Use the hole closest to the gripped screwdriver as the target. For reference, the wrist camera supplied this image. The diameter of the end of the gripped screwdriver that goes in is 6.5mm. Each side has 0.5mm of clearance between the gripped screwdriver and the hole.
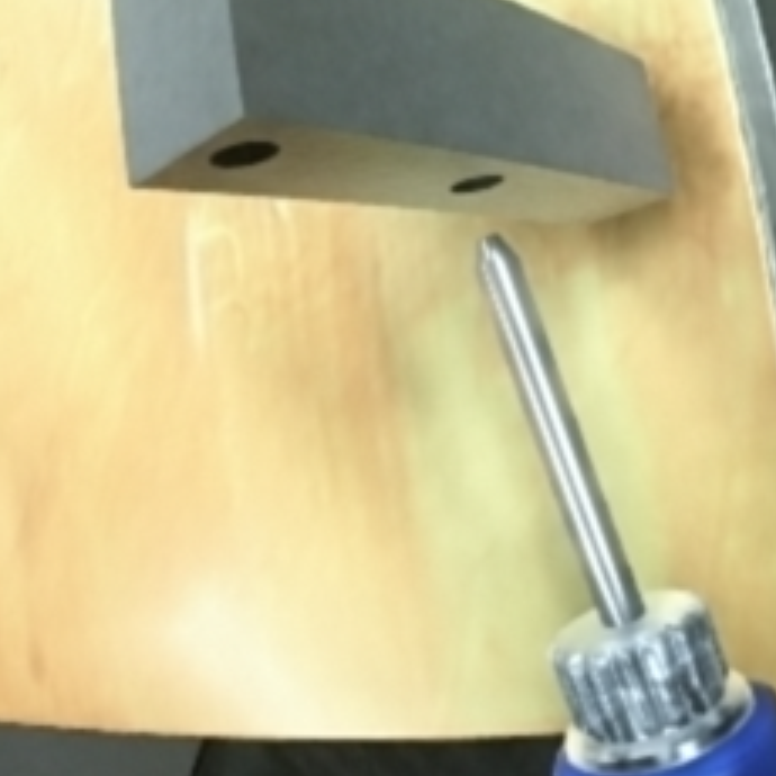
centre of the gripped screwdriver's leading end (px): (487, 237)
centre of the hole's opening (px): (477, 184)
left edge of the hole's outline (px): (450, 190)
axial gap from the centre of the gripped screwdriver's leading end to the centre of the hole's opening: 7.1 mm
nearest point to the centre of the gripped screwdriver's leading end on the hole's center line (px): (487, 233)
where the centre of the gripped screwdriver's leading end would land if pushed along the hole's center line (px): (476, 188)
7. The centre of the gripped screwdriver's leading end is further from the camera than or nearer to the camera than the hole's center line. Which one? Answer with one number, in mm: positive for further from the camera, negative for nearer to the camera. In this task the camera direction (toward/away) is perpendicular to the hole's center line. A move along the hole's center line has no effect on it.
2.5
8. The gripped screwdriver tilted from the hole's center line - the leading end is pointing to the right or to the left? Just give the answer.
left
